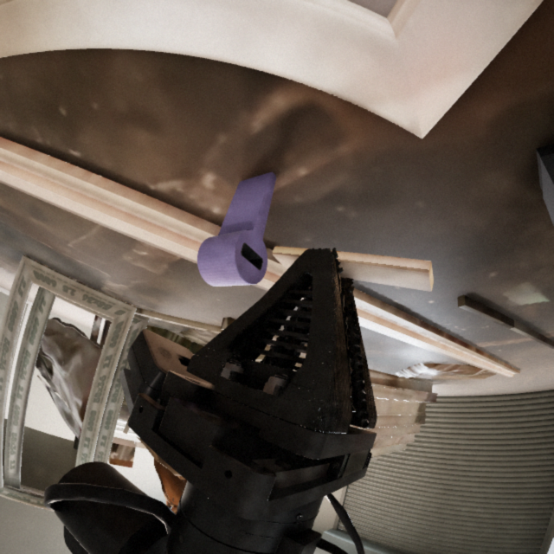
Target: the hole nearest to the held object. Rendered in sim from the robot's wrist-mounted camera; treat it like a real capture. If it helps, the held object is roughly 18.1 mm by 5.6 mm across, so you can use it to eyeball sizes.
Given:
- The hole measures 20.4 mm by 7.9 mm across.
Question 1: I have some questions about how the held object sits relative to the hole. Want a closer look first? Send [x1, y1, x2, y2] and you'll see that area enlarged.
[190, 170, 390, 370]
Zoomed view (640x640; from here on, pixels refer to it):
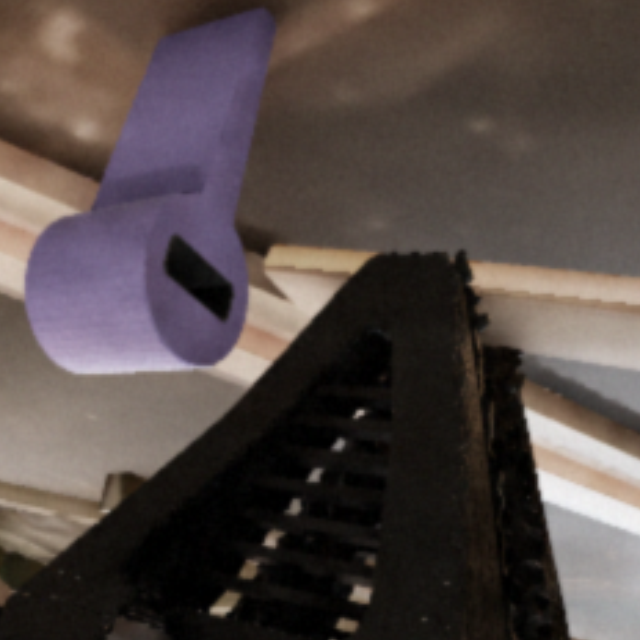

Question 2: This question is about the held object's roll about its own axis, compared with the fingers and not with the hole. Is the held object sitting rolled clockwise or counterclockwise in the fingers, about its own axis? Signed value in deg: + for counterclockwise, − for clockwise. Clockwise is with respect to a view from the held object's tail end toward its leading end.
0

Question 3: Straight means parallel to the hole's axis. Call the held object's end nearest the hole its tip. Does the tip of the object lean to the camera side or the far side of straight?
It leans to the far side, by 10°.

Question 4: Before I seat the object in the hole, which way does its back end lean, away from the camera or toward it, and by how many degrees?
Toward the camera, by 10 degrees.

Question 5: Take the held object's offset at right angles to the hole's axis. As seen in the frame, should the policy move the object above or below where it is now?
Above

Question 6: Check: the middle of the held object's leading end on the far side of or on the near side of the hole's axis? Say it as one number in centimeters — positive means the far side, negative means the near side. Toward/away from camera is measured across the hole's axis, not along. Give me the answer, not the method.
-0.20

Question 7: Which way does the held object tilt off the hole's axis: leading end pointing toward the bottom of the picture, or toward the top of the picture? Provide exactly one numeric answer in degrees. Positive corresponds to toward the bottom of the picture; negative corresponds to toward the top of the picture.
-9

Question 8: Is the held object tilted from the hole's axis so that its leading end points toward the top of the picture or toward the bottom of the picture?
Up

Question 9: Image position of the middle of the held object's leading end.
(294, 283)

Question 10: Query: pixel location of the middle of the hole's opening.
(200, 279)

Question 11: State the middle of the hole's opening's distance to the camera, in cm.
16.9 cm

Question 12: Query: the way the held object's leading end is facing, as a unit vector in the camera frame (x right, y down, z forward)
[-0.76, -0.13, 0.64]

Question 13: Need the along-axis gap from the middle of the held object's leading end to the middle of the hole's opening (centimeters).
2.16

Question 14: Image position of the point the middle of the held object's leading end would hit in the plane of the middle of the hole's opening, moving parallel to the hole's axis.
(196, 294)
